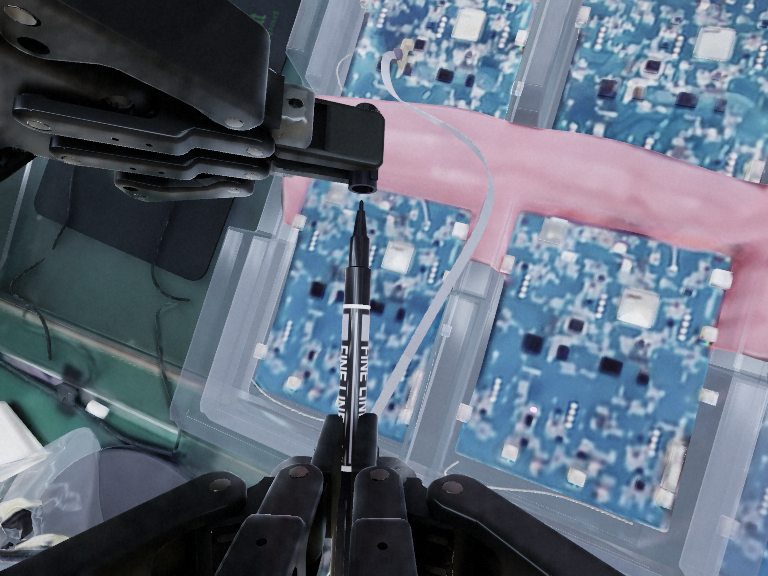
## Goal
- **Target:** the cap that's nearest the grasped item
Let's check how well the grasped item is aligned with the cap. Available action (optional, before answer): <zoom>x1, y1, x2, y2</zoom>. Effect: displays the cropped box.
<zoom>310, 170, 440, 300</zoom>
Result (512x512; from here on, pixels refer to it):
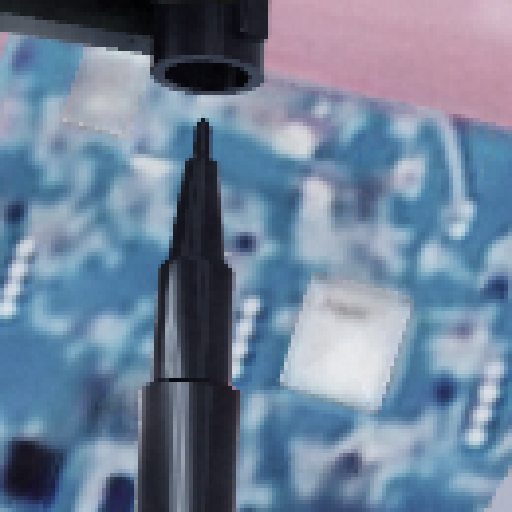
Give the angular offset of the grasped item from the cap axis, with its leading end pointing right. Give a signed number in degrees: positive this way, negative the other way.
-1
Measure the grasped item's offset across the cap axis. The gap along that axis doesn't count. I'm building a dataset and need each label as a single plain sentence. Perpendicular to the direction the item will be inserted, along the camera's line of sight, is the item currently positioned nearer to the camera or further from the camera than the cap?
It is positioned further from the camera.
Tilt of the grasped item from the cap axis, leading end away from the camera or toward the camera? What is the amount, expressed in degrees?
0 deg
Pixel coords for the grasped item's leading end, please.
[203, 118]
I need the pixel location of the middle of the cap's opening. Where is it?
[207, 75]
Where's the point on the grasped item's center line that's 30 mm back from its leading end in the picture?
[188, 427]
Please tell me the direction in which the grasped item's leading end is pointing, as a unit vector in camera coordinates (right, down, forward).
[0.04, -0.99, 0.12]
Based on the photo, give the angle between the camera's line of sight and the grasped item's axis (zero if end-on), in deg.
72 deg
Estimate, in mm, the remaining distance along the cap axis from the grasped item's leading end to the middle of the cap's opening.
3.7 mm
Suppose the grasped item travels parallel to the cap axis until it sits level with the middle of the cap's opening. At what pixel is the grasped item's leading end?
[205, 81]
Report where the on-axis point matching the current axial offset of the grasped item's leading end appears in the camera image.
[205, 112]
